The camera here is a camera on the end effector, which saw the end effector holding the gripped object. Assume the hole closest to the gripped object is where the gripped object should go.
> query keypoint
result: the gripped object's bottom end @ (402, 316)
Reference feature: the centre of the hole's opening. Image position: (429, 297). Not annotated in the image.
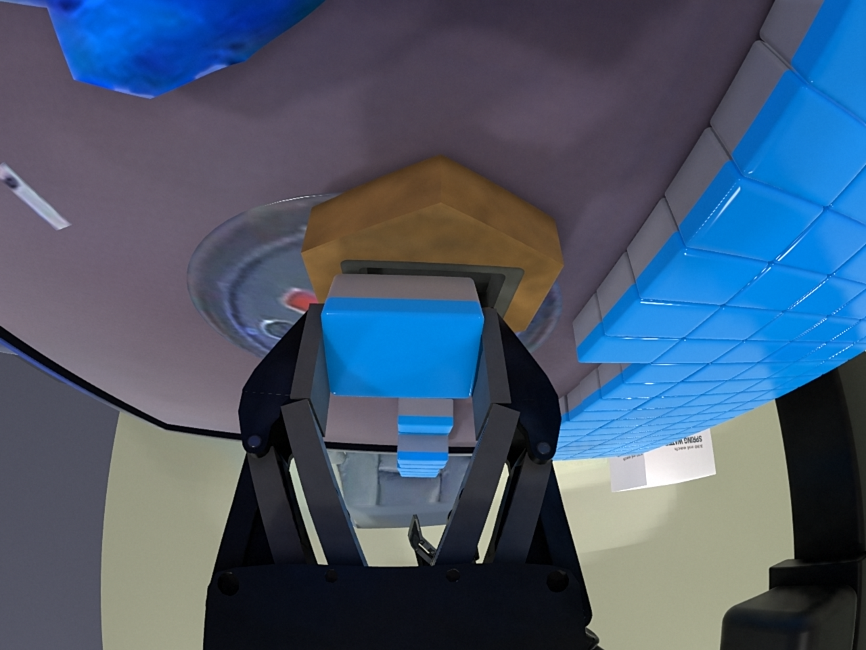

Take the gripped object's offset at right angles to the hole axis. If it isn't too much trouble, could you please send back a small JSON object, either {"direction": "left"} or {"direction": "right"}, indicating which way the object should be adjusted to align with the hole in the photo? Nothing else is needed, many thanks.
{"direction": "right"}
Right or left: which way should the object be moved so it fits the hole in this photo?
right
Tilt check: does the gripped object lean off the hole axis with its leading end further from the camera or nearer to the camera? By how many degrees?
further, 30°
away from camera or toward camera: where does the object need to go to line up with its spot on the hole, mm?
away from camera, 5.6 mm
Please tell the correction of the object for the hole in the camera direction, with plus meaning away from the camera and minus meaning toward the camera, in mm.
+5.6 mm
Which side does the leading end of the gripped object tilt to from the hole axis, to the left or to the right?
left
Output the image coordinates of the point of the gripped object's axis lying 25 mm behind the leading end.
(401, 356)
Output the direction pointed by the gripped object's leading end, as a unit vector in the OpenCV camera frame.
[-0.05, -0.56, 0.83]
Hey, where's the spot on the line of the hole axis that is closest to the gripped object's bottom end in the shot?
(429, 323)
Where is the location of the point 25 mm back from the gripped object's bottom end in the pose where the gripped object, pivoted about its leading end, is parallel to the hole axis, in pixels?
(399, 378)
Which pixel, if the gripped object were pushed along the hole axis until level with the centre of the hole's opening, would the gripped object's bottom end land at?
(404, 289)
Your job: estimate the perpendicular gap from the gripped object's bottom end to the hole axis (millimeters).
11.9 mm
